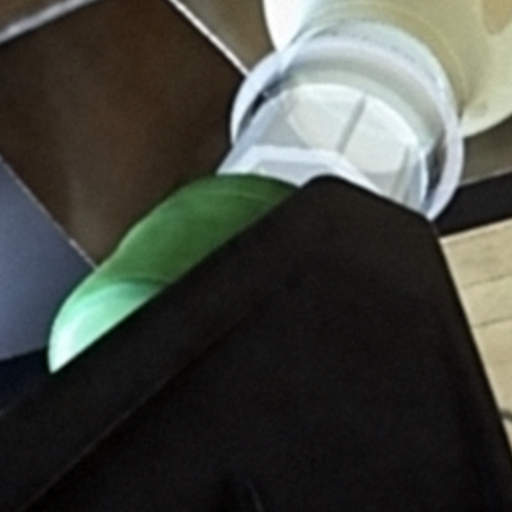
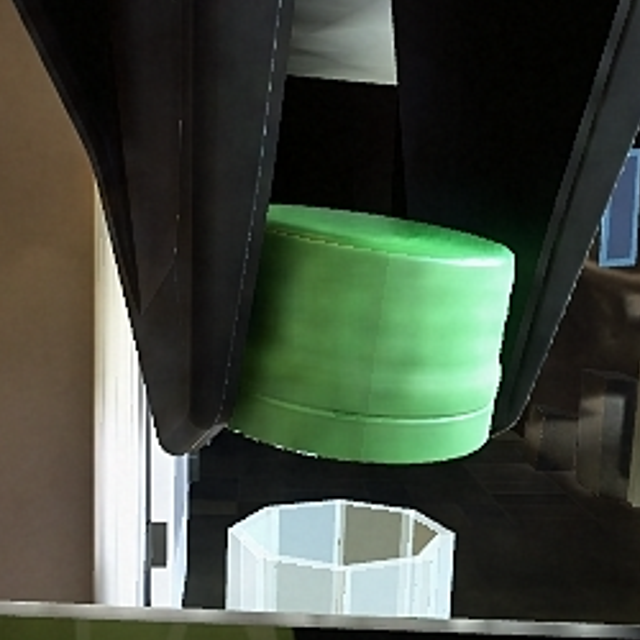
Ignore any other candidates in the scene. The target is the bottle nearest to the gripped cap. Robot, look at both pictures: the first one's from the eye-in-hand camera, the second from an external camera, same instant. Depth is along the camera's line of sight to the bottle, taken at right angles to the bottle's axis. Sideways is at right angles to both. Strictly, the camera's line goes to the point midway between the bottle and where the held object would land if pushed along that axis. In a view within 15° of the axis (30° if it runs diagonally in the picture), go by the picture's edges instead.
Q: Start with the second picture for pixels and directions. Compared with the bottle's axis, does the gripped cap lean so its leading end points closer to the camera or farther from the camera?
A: farther
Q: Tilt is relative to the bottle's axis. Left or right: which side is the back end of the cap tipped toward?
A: Right
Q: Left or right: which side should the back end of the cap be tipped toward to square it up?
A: Left
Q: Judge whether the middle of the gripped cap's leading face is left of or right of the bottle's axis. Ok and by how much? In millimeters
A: 0 mm
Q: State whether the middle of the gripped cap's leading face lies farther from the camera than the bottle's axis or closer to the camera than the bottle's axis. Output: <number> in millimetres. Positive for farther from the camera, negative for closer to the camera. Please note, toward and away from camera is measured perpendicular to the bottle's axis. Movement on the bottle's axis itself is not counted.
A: 0
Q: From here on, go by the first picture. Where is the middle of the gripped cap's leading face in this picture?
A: (268, 303)
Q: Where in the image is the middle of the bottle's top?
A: (301, 235)
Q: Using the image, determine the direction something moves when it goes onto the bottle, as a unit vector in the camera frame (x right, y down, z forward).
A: [0.26, -0.60, 0.76]
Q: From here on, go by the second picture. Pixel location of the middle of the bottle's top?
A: (342, 531)
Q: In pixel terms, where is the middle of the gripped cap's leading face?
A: (346, 412)
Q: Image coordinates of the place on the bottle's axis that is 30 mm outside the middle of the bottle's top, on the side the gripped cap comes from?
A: (356, 198)
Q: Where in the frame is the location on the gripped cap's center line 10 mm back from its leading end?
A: (361, 302)
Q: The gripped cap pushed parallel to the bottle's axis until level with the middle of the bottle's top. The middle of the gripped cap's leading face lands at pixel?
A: (341, 532)
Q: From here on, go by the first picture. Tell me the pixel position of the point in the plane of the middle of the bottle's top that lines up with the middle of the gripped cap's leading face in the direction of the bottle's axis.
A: (302, 233)
